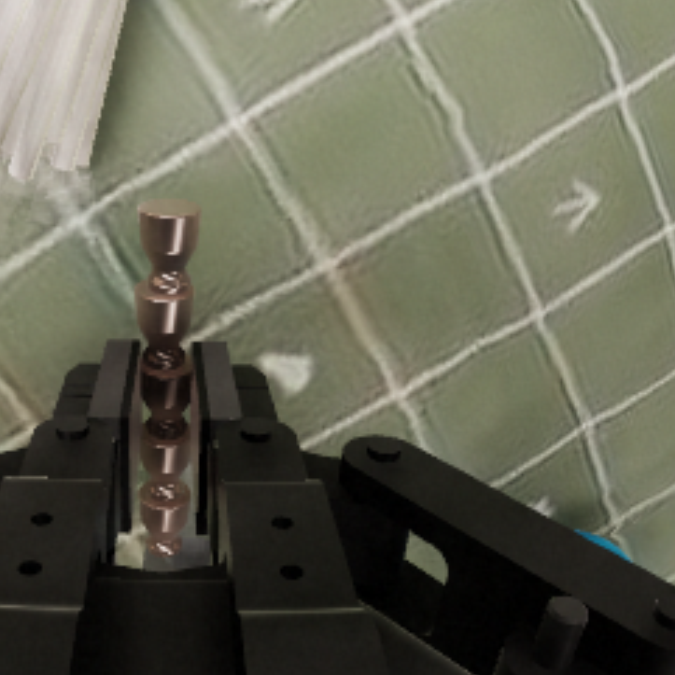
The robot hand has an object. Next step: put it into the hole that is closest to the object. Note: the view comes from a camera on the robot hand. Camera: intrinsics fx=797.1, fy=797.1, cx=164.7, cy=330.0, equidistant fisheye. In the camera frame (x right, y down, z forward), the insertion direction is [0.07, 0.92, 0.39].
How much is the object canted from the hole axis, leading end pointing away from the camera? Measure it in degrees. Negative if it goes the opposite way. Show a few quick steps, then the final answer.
Leading end at (164, 547)
50 mm back along its center line: (166, 352)
If it were straight, that would be at (145, 348)
The difference has a component of 4.6 px closer to the camera
At about 2.1 px/mm, that's 4.6 / 2.1 = 2.2 mm
Its rear end leans asin(2.2 / 50) = 3° that way, so its leading end points farther from the camera
Answer: 3

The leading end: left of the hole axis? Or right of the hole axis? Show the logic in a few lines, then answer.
Leading end at (164, 547), hole at (190, 552)
Gap along the axis ≈ 3.7 mm
Pushed straight in, it lands at (165, 559)
Its miss has a component of 25.3 px left
Scale that way ≈ 4.32 px/mm
Offset = 25.3 / 4.32 = 5.9 mm
Answer: Left

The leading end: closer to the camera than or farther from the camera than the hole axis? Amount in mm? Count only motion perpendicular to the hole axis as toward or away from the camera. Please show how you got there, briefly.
Leading end at (164, 547), hole at (190, 552)
Gap along the axis ≈ 3.7 mm
Pushed straight in, it lands at (165, 559)
Its miss has a component of 4.5 px closer to the camera
Scale that way ≈ 2.7 px/mm
Offset = 4.5 / 2.7 = 1.7 mm
Answer: Closer, 1.7 mm

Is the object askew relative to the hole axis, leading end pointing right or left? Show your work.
Leading end at (164, 547)
50 mm back along its center line: (166, 352)
If it were straight, that would be at (145, 348)
The difference has a component of 20.2 px right
At about 5.09 px/mm, that's 20.2 / 5.09 = 4.0 mm
Its rear end leans asin(4.0 / 50) = 5° that way, so its leading end points left
Answer: Left

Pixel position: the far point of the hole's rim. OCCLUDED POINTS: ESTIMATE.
(188, 536)

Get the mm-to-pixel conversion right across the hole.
4.3

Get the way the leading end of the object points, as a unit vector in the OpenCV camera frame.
[-0.01, 0.90, 0.43]

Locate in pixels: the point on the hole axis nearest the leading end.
(189, 540)

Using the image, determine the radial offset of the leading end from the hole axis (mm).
6.1 mm
